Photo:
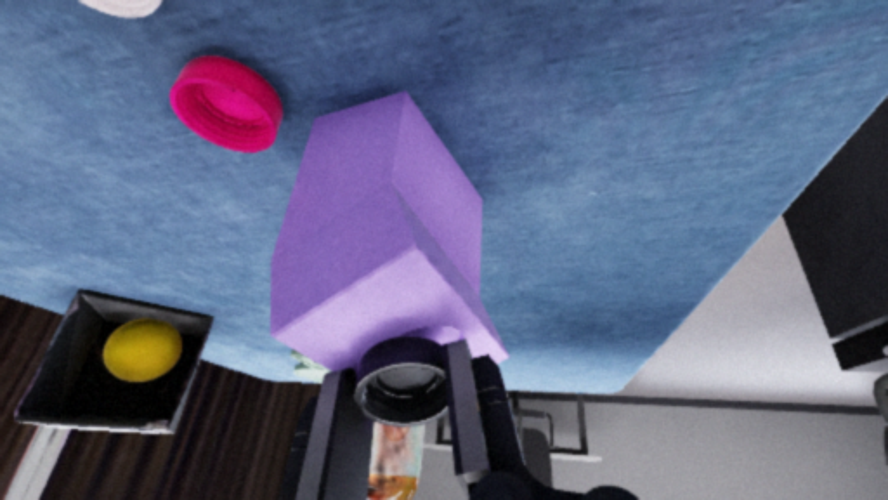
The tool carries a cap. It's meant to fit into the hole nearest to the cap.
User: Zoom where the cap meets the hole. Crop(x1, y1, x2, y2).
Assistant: crop(310, 240, 520, 450)
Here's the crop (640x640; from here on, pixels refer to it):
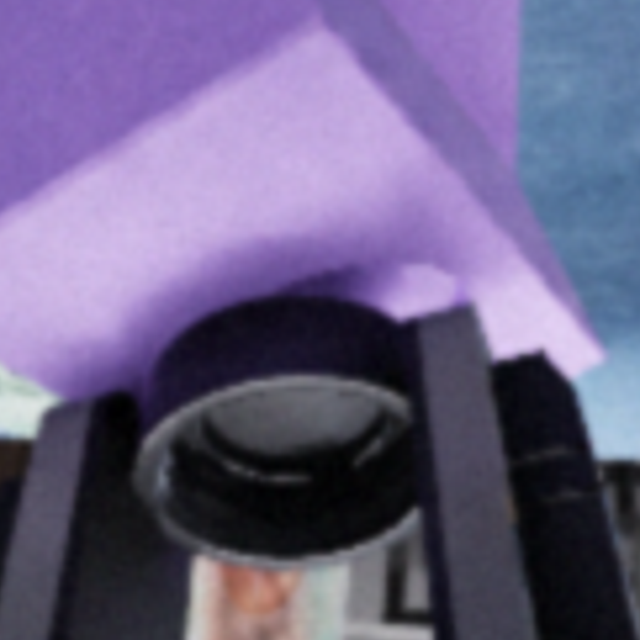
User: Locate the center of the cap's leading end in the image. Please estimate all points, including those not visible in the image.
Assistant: [293, 389]
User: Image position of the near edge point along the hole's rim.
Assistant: [318, 273]
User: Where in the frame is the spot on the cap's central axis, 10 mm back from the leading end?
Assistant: [294, 477]
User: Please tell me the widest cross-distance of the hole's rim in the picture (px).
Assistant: 294 px
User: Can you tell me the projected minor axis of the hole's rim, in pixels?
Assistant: 162 px
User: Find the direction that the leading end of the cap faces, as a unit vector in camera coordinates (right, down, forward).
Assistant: [-0.09, -0.57, 0.82]
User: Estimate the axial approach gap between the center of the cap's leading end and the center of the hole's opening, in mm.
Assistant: 3.3 mm
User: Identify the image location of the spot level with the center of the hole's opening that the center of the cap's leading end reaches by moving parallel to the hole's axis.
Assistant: [286, 361]
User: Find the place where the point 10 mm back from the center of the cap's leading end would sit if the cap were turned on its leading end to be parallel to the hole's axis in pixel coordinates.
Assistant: [319, 479]
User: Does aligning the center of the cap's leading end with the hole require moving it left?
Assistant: no
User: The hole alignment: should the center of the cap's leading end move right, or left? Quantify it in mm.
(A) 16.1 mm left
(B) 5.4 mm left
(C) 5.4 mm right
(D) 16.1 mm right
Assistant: C
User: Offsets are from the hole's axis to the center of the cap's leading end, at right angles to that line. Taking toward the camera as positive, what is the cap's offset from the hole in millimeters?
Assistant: 2.8 mm
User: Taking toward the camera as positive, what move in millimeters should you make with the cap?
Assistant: -2.8 mm
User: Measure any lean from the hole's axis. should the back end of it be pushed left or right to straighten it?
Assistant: right
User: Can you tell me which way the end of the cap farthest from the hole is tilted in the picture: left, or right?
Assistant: Left
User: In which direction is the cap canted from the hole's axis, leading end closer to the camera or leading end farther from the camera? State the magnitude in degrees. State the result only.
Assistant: farther, 8°
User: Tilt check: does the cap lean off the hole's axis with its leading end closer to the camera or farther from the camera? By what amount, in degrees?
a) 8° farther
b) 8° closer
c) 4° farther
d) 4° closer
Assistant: a
